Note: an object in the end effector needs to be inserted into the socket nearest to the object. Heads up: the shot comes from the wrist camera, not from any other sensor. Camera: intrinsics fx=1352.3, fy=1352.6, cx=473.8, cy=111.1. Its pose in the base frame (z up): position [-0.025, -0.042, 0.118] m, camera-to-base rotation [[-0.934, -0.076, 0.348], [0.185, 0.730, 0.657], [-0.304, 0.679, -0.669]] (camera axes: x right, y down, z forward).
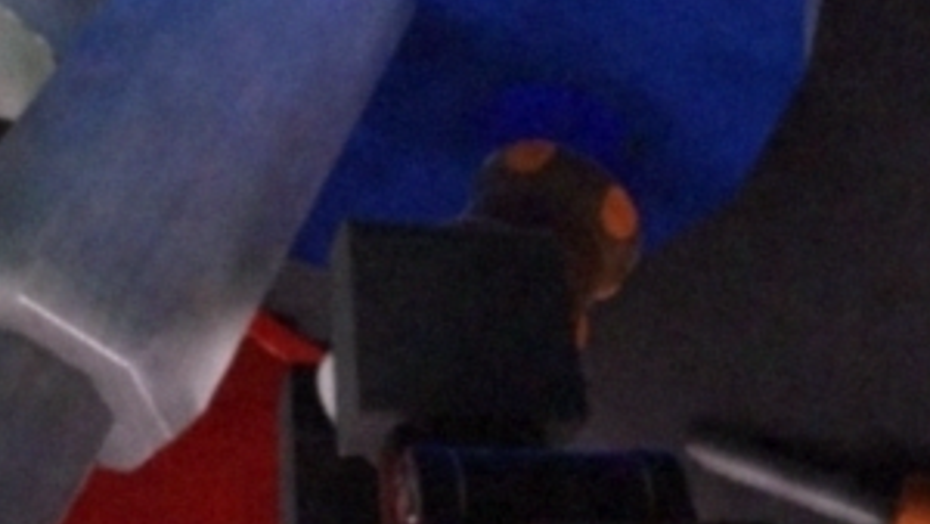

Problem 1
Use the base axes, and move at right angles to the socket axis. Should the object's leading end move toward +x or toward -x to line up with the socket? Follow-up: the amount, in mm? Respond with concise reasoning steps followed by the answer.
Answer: Move to the right ≈ -2.8 mm, along [-0.93, 0.37, 0.00]
Move further from the camera ≈ 0.2 mm, along [0.37, 0.93, 0.00]
x: -2.8 × -0.93 + 0.2 × 0.37 = 2.7 mm
So: 2.7 mm +x
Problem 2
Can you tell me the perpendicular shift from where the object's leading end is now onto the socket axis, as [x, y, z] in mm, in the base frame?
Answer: [2.7, -0.9, 0.0]
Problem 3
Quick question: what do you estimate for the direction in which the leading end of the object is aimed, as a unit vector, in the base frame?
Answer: [-0.19, 0.10, -0.98]
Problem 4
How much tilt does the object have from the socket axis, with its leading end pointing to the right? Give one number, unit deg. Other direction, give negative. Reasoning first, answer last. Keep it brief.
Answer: Leading end at [565, 204]
10 mm back along its center line: [518, 268]
If it were straight, that would be at [538, 279]
The difference has a component of 22.6 px to the left
At about 10.46 px/mm, that's 22.6 / 10.46 = 2.2 mm
Its tail end leans asin(2.2 / 10) = 13° that way, so its leading end points to the right
So: 13
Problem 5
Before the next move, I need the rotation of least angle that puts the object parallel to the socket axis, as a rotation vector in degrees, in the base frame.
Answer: [-6, -11, 0]
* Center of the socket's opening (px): [554, 152]
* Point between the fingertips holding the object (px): [400, 333]
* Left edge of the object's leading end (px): [489, 160]
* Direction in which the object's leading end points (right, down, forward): [0.49, -0.57, 0.65]
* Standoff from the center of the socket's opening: 6.3 mm
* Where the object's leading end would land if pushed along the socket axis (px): [581, 160]
